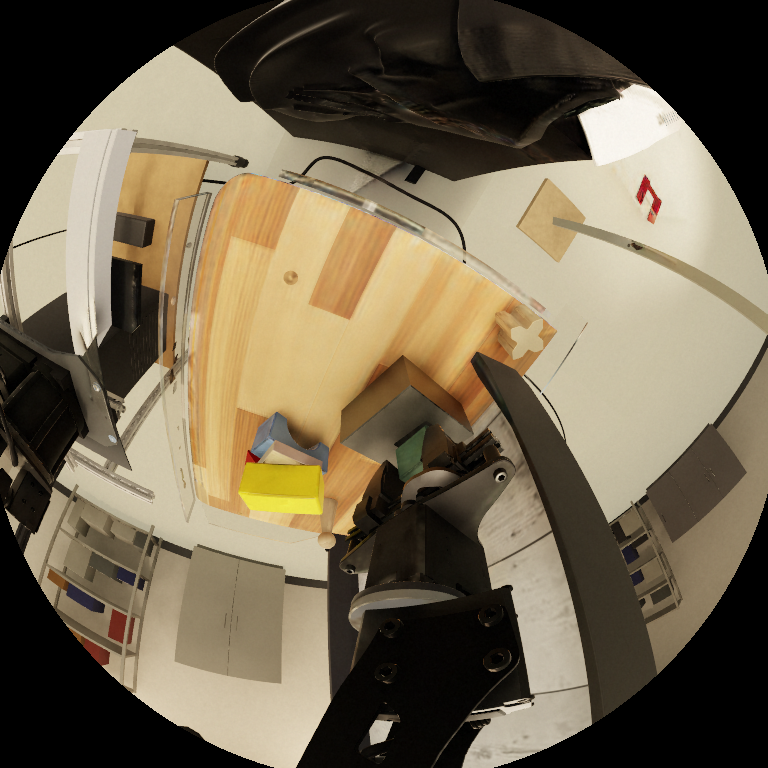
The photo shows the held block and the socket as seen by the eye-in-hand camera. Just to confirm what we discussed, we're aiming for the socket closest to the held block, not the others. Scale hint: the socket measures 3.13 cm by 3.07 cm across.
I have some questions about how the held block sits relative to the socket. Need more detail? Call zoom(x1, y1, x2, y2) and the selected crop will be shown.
zoom(380, 400, 490, 510)
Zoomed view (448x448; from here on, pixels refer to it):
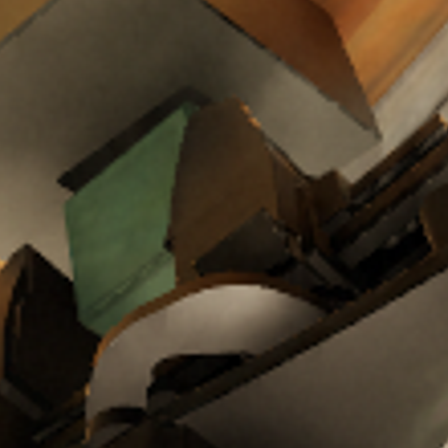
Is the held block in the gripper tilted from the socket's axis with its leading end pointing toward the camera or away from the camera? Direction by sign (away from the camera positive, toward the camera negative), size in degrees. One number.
11.7
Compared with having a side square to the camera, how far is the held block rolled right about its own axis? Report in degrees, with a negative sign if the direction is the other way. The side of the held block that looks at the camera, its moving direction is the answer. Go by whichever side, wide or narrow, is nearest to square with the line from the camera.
-29.0
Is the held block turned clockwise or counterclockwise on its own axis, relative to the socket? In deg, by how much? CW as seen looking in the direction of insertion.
1.3 degrees clockwise
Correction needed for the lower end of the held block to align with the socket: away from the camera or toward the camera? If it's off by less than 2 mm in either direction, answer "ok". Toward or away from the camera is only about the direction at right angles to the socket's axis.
ok
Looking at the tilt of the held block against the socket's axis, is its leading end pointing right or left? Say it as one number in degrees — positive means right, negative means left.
-1.8
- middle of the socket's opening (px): [175, 170]
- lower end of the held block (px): [177, 194]
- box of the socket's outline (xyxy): [53, 83, 294, 244]
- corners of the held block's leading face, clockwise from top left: [58, 202], [186, 95], [292, 184], [168, 281]
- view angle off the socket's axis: 50.8 degrees
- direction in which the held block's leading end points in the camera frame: [-0.06, -0.43, 0.90]
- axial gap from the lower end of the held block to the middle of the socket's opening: 6.3 mm
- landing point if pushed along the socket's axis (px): [171, 167]
